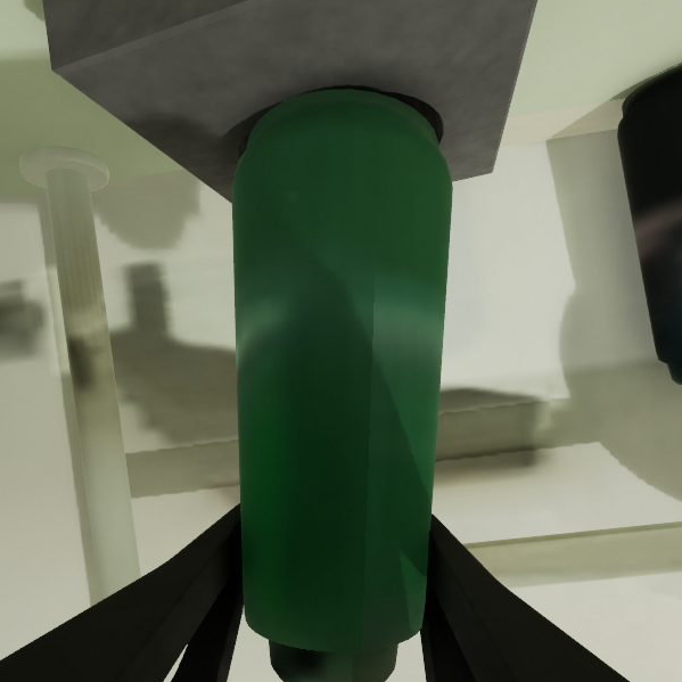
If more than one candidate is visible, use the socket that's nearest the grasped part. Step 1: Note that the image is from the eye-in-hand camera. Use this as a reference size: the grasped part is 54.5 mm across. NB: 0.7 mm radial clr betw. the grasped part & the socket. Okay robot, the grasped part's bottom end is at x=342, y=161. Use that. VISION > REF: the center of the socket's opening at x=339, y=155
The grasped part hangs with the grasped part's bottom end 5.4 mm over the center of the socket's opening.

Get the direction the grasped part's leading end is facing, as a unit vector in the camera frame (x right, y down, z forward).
[0.02, -0.99, 0.16]

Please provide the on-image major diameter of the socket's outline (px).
210 px

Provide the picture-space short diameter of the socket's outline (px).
101 px

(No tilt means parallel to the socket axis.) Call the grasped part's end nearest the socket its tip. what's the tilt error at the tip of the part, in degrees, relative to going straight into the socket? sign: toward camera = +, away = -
-10°

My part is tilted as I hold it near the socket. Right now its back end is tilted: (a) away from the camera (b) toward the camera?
b

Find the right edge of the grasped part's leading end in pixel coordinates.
x=438, y=157

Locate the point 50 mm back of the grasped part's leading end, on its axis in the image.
x=338, y=351

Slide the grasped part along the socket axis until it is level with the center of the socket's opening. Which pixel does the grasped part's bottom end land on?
x=339, y=141

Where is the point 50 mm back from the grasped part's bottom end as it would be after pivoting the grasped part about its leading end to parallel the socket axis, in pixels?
x=367, y=353

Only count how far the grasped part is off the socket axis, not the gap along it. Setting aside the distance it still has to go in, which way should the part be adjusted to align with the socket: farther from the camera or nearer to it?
Farther

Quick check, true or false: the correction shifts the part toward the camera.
False

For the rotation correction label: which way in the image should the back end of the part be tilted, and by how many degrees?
Right, 8°
